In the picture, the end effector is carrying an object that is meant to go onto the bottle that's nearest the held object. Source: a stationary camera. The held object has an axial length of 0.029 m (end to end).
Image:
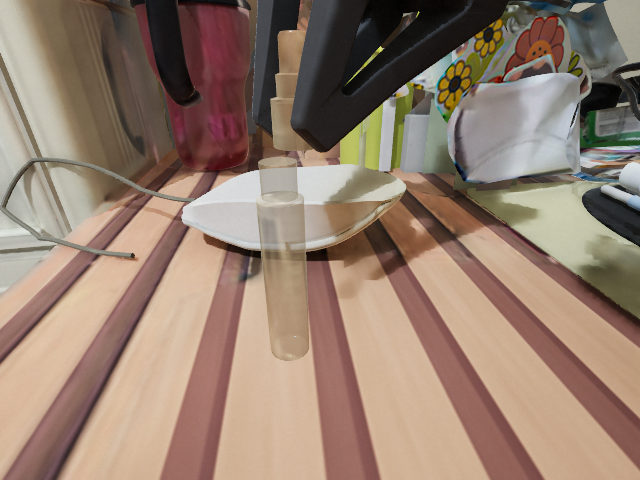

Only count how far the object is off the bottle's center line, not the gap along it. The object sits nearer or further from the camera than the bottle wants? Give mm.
Further, 7.9 mm.
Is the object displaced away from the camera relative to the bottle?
Yes
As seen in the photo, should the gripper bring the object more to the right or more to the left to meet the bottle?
It should bring it more to the left.
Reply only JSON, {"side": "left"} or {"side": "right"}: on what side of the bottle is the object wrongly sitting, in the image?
{"side": "right"}
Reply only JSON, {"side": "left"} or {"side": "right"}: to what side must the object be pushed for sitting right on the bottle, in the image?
{"side": "left"}
